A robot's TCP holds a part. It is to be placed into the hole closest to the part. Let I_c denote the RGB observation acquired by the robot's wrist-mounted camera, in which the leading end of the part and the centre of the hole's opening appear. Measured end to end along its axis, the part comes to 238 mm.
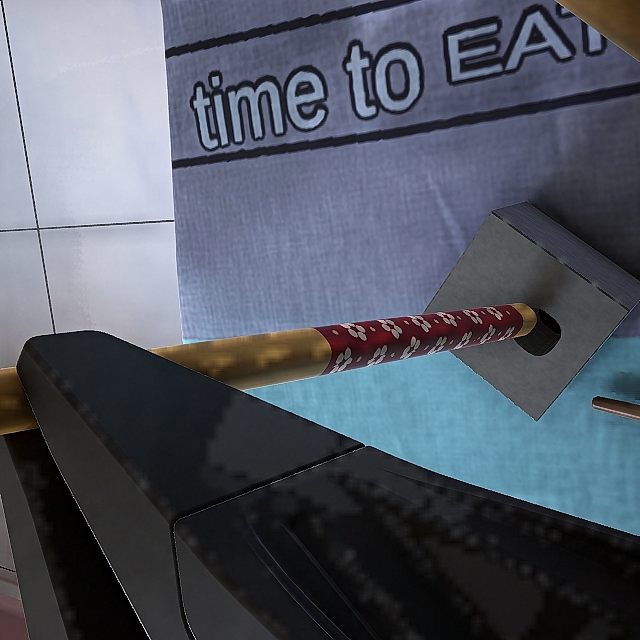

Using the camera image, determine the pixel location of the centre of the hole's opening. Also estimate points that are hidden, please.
(536, 332)

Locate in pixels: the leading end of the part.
(523, 319)

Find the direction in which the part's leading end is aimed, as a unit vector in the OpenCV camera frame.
[0.63, -0.07, 0.77]

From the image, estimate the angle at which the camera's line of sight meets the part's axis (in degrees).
24.5 deg

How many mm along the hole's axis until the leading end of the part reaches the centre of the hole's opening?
3.2 mm

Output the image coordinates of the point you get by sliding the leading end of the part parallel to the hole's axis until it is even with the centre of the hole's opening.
(526, 316)

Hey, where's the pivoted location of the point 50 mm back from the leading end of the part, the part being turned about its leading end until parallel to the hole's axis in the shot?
(449, 370)

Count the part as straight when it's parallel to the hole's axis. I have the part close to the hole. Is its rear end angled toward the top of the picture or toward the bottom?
Top

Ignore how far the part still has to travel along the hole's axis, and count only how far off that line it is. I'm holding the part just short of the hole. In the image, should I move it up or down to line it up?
down

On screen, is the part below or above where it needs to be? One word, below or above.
above

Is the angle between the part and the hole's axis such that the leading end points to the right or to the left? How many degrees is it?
right, 8.3 deg
